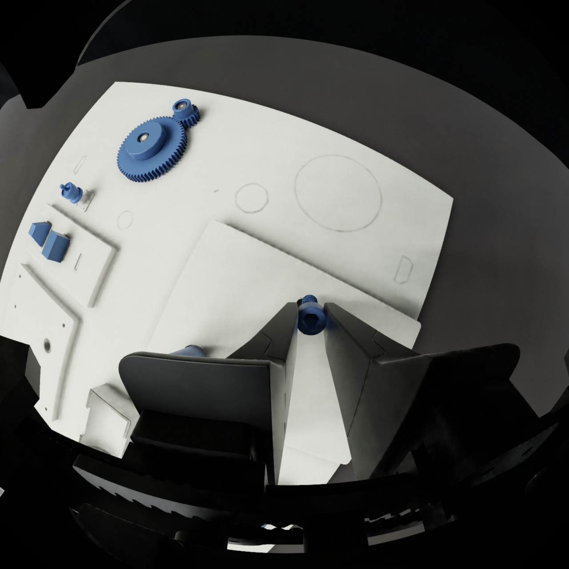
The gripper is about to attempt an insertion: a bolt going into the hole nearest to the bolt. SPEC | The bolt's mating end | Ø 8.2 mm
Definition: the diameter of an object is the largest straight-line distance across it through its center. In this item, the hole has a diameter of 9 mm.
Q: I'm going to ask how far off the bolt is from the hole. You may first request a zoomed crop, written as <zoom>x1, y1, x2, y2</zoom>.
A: <zoom>250, 230, 350, 330</zoom>
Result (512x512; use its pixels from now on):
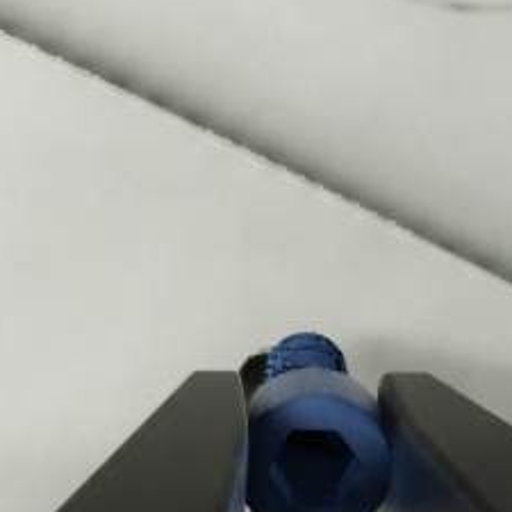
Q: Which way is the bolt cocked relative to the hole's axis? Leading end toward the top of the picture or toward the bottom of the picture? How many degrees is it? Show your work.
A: Leading end at x=305, y=369
20 mm back along its center line: x=311, y=435
If it were straight, that would be at x=331, y=359
The difference has a component of 75.9 px toward the bottom of the picture
At about 11.64 px/mm, that's 75.9 / 11.64 = 6.5 mm
Its tail end leans asin(6.5 / 20) = 19° that way, so its leading end points toward the top of the picture
=> up, 19°
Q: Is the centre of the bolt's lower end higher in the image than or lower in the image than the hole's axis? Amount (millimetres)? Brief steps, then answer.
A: Leading end at x=305, y=369, hole at x=277, y=386
Gap along the axis ≈ 14.7 mm
Pushed straight in, it lands at x=290, y=375
Its miss has a component of 10.8 px toward the top of the picture
Scale that way ≈ 8.91 px/mm
Offset = 10.8 / 8.91 = 1.2 mm
=> higher, 1.2 mm
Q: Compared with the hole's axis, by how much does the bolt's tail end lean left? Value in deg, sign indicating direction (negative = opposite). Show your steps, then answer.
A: Leading end at x=305, y=369
20 mm back along its center line: x=311, y=435
If it were straight, that would be at x=331, y=359
The difference has a component of 18.3 px left
At about 11.55 px/mm, that's 18.3 / 11.55 = 1.6 mm
Its tail end leans asin(1.6 / 20) = 5° that way, so its leading end points right
=> 5
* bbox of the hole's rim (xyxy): [237, 346, 317, 426]
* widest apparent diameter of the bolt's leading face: 81 px
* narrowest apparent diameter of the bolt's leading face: 77 px
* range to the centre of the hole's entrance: 14.6 cm
